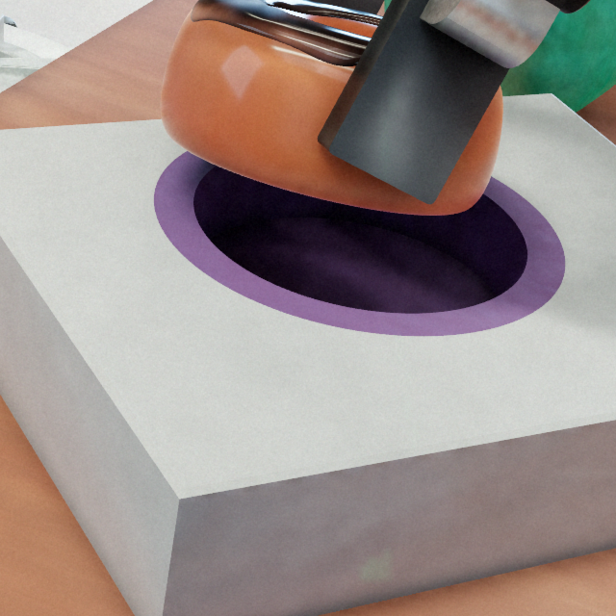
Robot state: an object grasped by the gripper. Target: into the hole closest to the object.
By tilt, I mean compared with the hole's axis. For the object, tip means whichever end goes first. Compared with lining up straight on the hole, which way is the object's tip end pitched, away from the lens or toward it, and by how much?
Toward the lens, 16°

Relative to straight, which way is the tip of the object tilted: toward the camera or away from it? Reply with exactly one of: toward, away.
toward

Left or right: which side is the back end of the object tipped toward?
Right

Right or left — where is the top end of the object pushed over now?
It is pushed over to the right.

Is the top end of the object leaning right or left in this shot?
Right.

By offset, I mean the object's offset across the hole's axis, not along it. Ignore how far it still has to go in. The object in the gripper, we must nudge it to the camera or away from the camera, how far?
To the camera, 1.5 mm.

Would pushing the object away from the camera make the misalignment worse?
Yes

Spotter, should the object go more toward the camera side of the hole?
Yes

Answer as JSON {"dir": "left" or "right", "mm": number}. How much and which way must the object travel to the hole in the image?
{"dir": "right", "mm": 9.5}

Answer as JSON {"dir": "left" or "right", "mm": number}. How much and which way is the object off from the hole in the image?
{"dir": "left", "mm": 9.5}

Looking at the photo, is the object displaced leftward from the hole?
Yes
